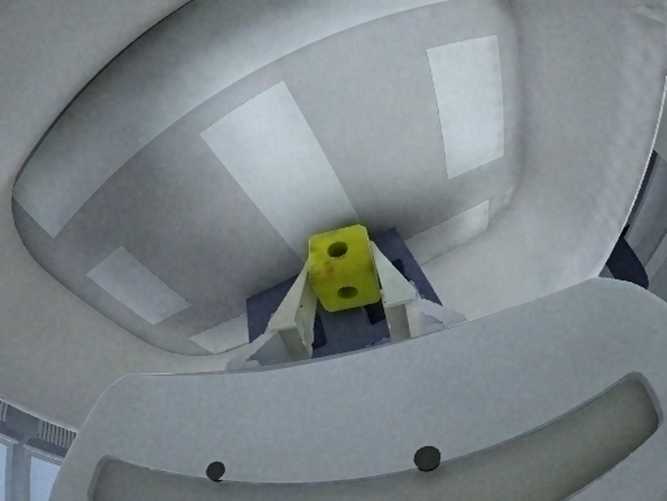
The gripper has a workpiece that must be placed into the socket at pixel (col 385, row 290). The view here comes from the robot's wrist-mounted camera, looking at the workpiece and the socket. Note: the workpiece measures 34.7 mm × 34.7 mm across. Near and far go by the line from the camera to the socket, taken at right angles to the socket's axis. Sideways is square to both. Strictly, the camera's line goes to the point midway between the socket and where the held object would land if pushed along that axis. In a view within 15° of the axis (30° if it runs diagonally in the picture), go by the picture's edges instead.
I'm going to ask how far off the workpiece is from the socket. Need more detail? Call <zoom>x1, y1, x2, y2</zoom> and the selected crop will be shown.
<zoom>260, 180, 490, 410</zoom>
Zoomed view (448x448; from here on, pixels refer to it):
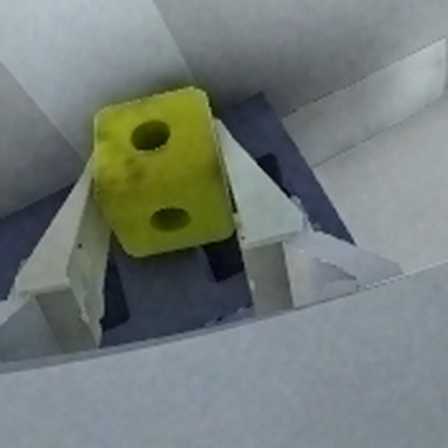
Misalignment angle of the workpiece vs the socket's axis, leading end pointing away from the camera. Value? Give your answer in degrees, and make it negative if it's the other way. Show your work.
If it were straight, the workpiece would be seen about 37° from end-on
It's seen about 37° from end-on
Its back end leans 37 - 37 = 0°
So: 0
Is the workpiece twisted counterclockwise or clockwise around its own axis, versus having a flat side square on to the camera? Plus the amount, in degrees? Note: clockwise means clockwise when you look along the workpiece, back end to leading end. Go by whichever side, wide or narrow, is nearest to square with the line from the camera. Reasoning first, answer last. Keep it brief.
Across its leading end, its midline runs from [127, 217] to [229, 195]
Square to the camera, that would run from [128, 225] to [226, 187]
So it's rolled about 11° clockwise
So: Clockwise, 11 deg
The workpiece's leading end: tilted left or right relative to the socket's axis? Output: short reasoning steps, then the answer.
Leading end at [177, 206]
30 mm back along its center line: [154, 146]
If it were straight, that would be at [143, 152]
The difference has a component of 12.9 px right
At about 3.53 px/mm, that's 12.9 / 3.53 = 3.7 mm
Its back end leans asin(3.7 / 30) = 7° that way, so its leading end points left
So: Left
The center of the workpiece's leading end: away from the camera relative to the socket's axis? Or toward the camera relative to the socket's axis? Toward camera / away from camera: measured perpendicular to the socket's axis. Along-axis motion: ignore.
Away
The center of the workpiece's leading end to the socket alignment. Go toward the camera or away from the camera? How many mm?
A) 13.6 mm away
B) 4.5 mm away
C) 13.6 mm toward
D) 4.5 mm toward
C
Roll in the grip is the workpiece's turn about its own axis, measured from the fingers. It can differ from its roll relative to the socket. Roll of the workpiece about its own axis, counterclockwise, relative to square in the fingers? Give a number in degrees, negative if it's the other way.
-2
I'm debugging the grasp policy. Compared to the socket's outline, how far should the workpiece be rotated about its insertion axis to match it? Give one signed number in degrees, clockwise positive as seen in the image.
-11°
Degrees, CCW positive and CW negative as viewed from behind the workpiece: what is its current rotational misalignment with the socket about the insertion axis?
-11°
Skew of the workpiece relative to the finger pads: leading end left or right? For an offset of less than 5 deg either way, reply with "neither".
neither
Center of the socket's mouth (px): [244, 214]
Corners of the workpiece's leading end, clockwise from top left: [125, 177], [221, 156], [237, 239], [129, 261]
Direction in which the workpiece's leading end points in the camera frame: [0.26, 0.66, 0.70]
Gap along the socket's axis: 2.7 mm
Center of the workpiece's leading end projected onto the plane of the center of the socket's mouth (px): [180, 210]
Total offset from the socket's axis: 21.9 mm
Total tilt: 7 deg
